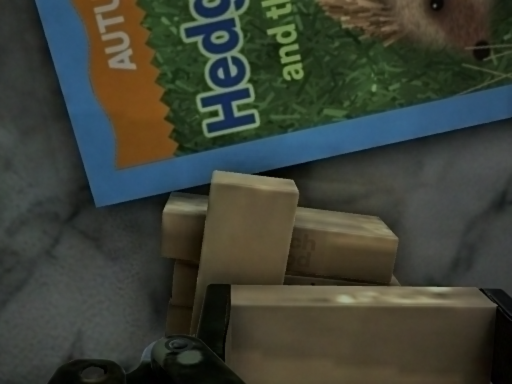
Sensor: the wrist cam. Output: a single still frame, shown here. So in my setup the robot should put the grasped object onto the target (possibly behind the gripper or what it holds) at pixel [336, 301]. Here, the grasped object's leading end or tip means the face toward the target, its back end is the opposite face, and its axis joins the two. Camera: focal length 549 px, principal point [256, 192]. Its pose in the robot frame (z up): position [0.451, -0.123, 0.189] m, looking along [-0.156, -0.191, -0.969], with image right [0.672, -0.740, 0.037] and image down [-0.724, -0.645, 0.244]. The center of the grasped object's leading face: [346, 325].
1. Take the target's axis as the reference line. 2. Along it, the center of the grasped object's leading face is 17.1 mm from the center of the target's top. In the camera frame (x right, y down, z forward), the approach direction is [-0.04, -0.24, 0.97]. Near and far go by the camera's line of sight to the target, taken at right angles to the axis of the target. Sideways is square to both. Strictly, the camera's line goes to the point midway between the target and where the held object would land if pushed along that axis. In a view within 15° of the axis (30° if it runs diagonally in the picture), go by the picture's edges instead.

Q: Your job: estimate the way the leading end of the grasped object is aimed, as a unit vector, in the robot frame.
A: [-0.04, -0.07, -1.00]

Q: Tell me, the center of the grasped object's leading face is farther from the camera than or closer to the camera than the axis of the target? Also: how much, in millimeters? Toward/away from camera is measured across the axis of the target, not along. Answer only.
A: closer, 0.2 mm

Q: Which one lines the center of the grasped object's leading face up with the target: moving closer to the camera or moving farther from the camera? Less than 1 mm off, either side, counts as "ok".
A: ok

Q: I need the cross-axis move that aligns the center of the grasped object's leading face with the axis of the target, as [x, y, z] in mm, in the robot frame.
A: [0.1, -0.3, 0.0]

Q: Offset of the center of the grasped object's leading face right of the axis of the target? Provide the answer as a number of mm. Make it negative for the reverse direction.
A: -0.2

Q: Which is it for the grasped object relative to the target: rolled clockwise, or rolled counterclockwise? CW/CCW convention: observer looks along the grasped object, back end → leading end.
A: counterclockwise

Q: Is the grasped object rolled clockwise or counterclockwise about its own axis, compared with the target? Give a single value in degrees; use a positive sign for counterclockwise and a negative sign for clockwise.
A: 6

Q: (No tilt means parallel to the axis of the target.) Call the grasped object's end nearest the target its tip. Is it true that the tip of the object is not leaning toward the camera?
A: Yes

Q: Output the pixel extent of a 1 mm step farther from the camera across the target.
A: 2.8

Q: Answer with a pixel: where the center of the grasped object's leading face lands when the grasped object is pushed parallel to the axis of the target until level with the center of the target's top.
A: [336, 300]
